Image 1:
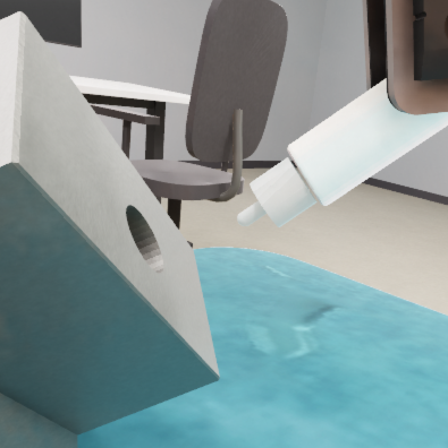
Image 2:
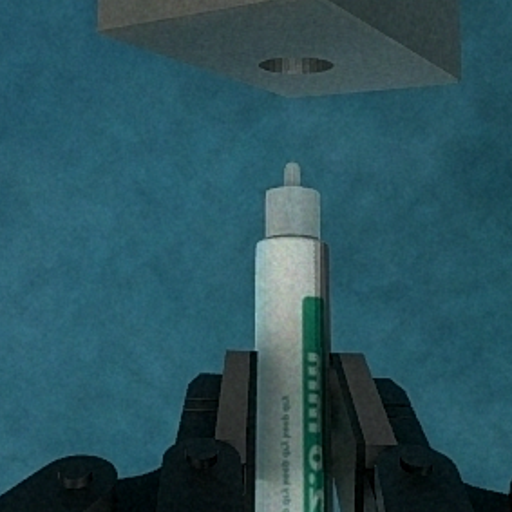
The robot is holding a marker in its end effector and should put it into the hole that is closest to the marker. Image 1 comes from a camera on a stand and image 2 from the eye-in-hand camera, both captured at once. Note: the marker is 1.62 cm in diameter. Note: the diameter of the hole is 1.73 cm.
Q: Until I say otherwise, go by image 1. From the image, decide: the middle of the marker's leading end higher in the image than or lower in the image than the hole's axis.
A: Lower

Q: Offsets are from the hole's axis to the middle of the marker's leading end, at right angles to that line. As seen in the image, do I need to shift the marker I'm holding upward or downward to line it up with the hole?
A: upward

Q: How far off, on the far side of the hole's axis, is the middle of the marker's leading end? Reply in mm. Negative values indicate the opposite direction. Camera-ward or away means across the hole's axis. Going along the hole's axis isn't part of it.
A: 1

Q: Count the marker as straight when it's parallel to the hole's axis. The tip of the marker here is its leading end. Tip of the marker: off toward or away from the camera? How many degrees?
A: Away, 2°

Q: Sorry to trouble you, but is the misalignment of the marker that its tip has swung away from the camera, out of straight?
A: Yes

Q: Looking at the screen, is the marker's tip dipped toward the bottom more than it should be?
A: Yes

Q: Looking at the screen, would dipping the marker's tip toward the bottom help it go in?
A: No

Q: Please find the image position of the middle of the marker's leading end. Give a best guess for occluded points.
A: (238, 223)

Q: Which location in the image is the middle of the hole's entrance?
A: (145, 239)

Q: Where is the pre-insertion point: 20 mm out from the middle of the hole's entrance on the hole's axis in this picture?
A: (222, 207)

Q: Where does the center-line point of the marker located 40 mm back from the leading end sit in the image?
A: (382, 125)

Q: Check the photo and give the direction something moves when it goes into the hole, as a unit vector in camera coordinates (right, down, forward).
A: [-0.93, 0.36, 0.07]

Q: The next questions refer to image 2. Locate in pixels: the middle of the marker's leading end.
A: (292, 162)

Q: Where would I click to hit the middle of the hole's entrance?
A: (296, 65)

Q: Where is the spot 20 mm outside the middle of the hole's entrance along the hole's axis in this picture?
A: (295, 151)

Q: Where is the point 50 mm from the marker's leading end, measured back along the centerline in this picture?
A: (293, 390)

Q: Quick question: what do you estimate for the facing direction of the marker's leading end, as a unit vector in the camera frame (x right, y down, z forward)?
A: [0.03, -0.94, 0.35]

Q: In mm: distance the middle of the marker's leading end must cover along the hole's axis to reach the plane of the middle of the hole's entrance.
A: 22 mm

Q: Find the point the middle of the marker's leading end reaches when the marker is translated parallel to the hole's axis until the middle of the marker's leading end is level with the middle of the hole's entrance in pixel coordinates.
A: (293, 70)

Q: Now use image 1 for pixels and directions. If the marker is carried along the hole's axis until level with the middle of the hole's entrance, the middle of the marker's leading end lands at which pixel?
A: (154, 257)
